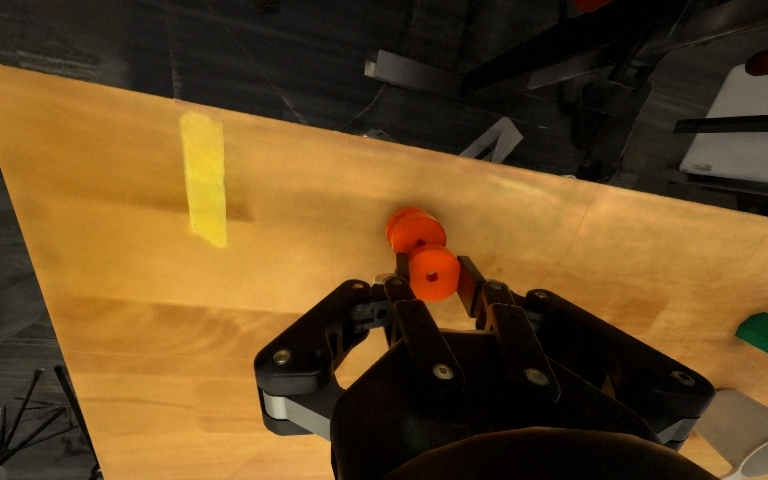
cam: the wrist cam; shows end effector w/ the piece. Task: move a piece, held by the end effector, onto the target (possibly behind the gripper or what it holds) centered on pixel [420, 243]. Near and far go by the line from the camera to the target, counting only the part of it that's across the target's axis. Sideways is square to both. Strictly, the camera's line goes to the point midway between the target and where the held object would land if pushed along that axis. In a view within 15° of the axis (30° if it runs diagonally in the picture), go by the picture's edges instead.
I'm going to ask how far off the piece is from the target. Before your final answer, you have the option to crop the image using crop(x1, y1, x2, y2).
crop(310, 180, 480, 350)
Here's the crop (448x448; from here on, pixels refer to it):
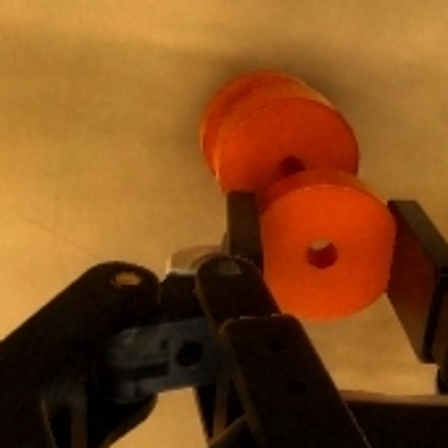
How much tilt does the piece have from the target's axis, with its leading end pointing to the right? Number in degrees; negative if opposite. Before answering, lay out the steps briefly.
Leading end at [317, 236]
10 mm back along its center line: [323, 255]
If it were straight, that would be at [329, 256]
The difference has a component of 4.7 px to the left
At about 4.24 px/mm, that's 4.7 / 4.24 = 1.1 mm
Its tail end leans asin(1.1 / 10) = 6° that way, so its leading end points to the right
Final answer: +6
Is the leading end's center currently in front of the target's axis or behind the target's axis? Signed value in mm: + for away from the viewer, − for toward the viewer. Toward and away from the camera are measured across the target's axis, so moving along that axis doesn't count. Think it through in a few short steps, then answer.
Leading end at [317, 236], target at [290, 168]
Gap along the axis ≈ 10.4 mm
Pushed straight on, it lands at [306, 217]
Its miss has a component of 50.3 px away from the viewer
Scale that way ≈ 3.38 px/mm
Offset = 50.3 / 3.38 = 14.9 mm
Final answer: +14.9
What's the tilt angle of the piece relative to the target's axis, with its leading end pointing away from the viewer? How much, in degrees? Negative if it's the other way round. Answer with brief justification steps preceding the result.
Leading end at [317, 236]
10 mm back along its center line: [323, 255]
If it were straight, that would be at [329, 256]
The difference has a component of 3.7 px toward the viewer
At about 3.56 px/mm, that's 3.7 / 3.56 = 1.0 mm
Its tail end leans asin(1.0 / 10) = 6° that way, so its leading end points away from the viewer
Final answer: +6
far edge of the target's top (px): [322, 222]
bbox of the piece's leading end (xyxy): [244, 167, 392, 299]
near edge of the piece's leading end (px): [282, 176]
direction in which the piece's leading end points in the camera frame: [0.03, -0.35, 0.94]
